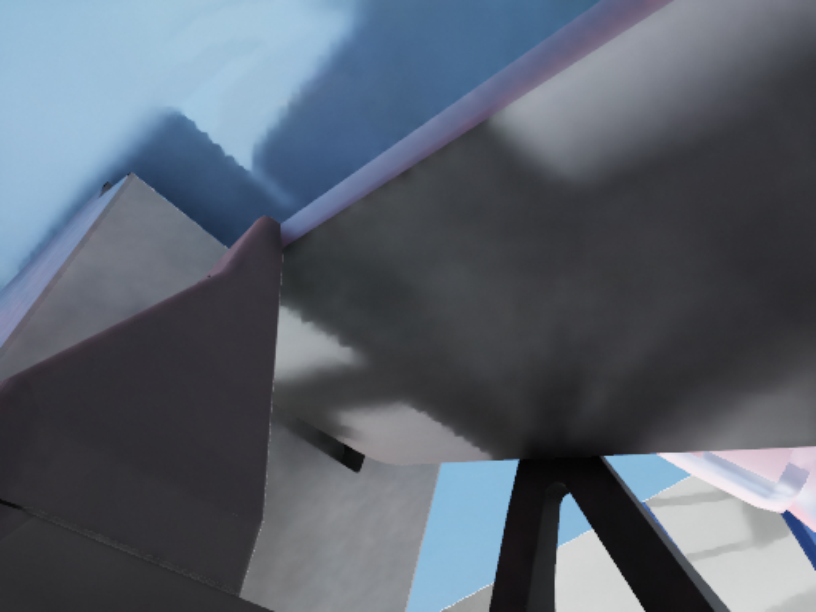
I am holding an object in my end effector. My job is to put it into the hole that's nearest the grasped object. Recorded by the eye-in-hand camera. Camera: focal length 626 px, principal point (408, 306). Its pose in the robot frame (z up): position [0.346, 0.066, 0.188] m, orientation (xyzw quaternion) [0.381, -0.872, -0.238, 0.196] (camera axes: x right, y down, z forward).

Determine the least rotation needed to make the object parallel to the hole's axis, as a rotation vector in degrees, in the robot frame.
[6, -4, -7]
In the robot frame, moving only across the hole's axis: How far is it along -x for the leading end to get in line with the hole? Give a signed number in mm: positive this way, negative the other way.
-0.1
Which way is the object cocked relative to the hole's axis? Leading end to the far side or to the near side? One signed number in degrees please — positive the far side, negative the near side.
+10
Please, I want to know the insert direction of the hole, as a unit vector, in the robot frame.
[0.00, 0.86, -0.51]
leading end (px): (283, 392)
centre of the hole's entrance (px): (269, 395)
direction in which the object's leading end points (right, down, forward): [-0.61, 0.22, 0.76]
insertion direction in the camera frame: [-0.73, 0.22, 0.64]
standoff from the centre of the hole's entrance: 6.2 mm
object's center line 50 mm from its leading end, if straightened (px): (415, 362)
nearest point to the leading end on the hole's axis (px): (282, 392)
